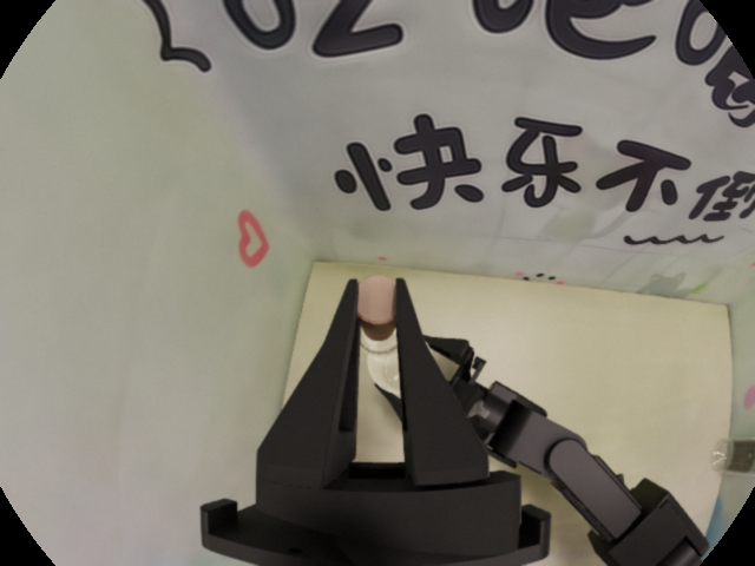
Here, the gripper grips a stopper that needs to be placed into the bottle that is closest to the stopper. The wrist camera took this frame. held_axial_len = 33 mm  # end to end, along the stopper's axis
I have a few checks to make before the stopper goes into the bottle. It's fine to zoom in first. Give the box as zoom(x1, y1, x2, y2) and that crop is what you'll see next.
zoom(310, 250, 430, 370)
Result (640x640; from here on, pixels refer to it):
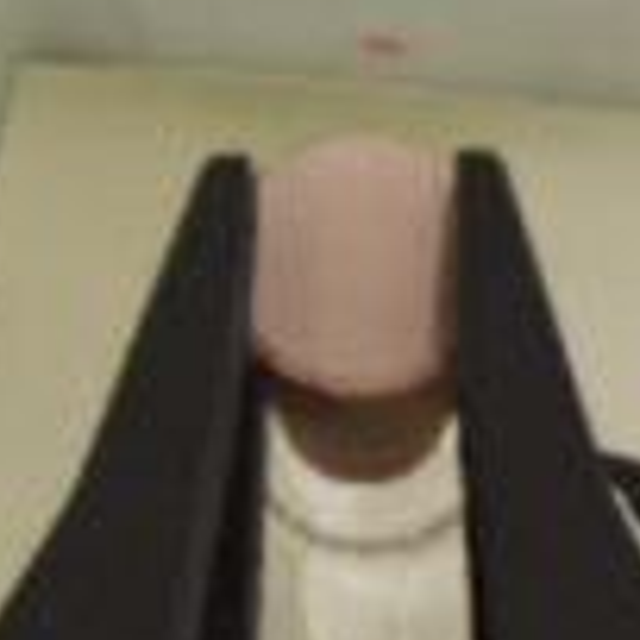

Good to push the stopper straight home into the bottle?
Not yet. Swing the stopper's top 7.6° to the left and 8.5° toward the bottom of the picture, pivoting on its bottom. Then push it straight in.
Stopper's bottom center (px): (364, 405)
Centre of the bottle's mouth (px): (370, 414)
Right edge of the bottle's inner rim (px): (482, 410)
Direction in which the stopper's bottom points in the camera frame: [0.01, 0.49, 0.87]

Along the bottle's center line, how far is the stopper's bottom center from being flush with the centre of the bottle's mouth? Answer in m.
Hard to tell from nearly end-on: about 0.0000 to 0.0120 m. A look from the side would settle it.
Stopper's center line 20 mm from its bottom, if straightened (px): (332, 356)
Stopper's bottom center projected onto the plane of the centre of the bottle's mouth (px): (368, 411)
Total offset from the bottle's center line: 0.0004 m
